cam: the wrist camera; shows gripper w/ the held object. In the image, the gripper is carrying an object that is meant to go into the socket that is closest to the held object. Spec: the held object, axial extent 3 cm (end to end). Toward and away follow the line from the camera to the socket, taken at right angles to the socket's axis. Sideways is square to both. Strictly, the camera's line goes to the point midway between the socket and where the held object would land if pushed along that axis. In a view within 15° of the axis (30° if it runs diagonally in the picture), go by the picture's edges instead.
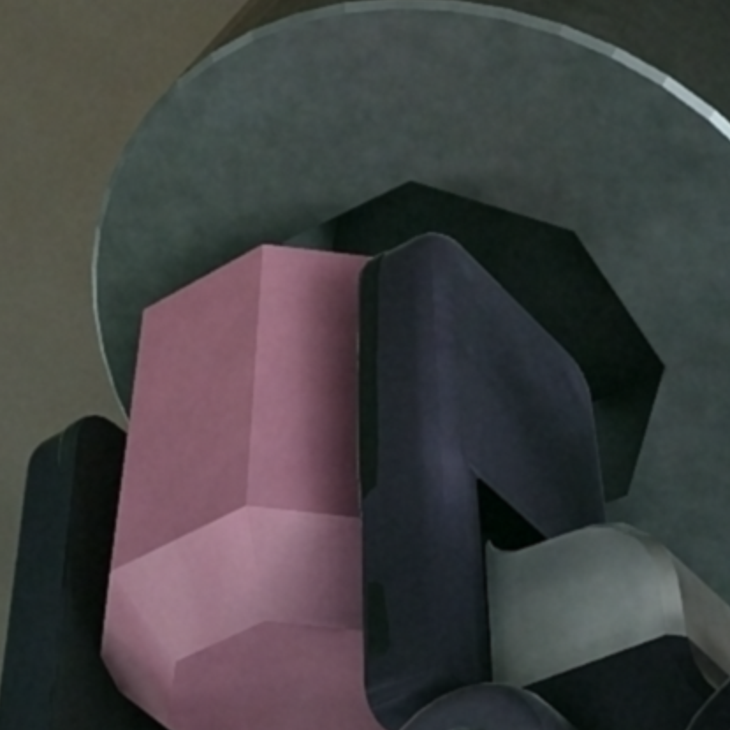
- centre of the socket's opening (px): (454, 368)
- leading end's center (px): (315, 379)
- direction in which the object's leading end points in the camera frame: [0.03, -0.62, 0.79]
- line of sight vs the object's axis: 47°
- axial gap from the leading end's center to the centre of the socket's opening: 7.3 mm
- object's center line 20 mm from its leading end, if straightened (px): (222, 536)
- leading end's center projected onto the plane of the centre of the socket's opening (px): (344, 330)

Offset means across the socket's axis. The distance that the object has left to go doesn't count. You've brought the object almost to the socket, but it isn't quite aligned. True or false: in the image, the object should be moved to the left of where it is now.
False

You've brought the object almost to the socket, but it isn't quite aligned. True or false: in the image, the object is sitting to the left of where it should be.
True

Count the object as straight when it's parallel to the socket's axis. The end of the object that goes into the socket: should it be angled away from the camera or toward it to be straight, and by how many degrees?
Away from the camera, 4°

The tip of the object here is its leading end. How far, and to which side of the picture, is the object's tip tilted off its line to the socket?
20° to the left
